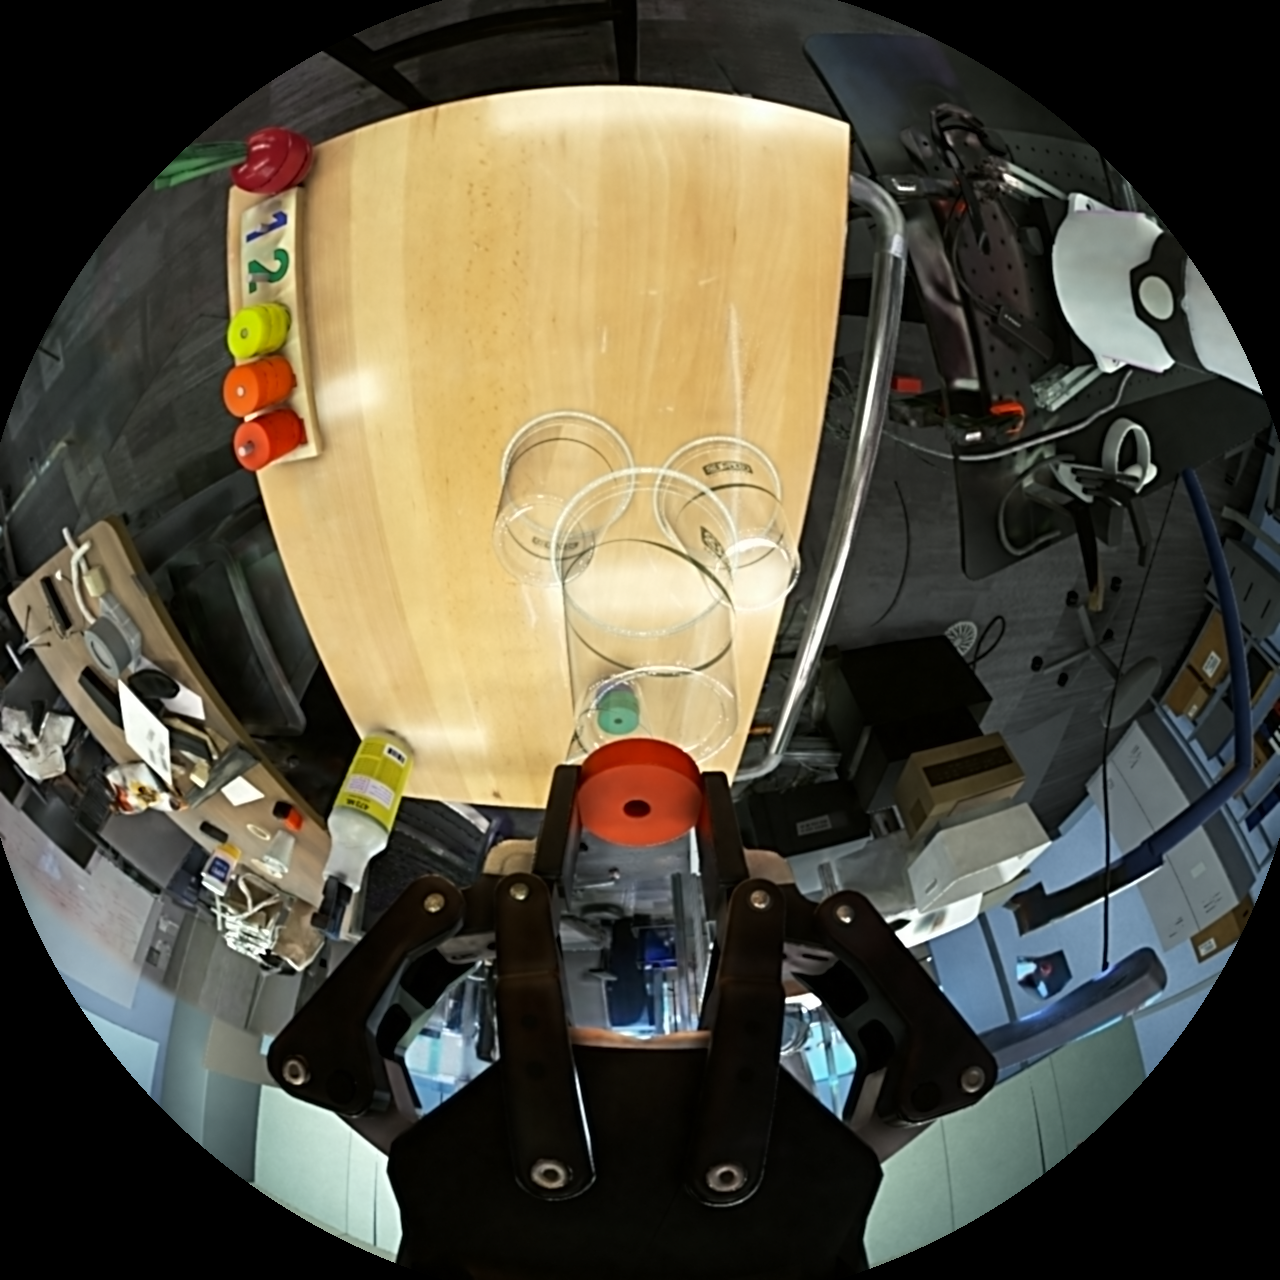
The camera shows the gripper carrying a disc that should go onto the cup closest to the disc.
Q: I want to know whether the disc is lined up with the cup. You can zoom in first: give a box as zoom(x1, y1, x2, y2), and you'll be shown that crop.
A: zoom(520, 620, 790, 890)
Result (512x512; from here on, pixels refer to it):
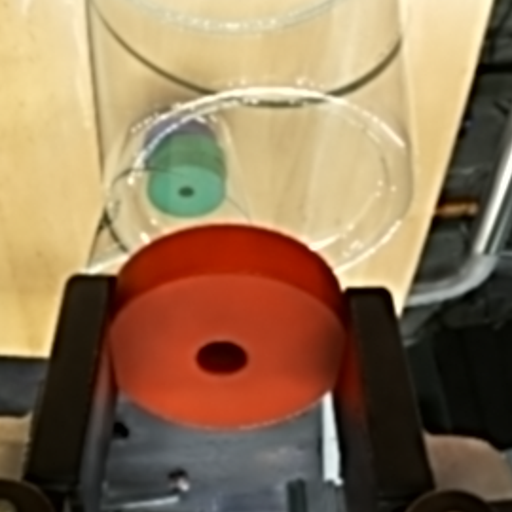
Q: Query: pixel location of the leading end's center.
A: (226, 309)
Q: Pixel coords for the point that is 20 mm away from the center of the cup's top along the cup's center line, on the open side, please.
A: (267, 287)
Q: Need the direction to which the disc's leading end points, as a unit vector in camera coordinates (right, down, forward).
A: [0.00, -0.48, 0.88]
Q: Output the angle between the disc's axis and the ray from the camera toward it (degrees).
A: 46
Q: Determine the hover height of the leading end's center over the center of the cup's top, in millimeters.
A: 18
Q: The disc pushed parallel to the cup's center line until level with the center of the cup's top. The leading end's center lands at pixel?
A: (223, 223)
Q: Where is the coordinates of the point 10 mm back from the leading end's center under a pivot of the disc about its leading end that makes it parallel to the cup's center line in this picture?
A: (227, 363)
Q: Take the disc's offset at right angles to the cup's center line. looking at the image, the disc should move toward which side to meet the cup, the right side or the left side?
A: the right side
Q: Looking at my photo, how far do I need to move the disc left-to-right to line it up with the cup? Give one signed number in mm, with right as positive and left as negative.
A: +7 mm
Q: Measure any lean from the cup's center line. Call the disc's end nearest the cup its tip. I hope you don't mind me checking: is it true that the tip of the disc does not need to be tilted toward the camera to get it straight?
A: No
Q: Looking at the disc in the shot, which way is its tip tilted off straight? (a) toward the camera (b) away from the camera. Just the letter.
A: b
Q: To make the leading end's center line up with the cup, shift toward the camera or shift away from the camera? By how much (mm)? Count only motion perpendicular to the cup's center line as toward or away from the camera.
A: 8 mm toward
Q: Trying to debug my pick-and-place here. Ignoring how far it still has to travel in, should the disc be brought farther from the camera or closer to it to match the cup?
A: Closer
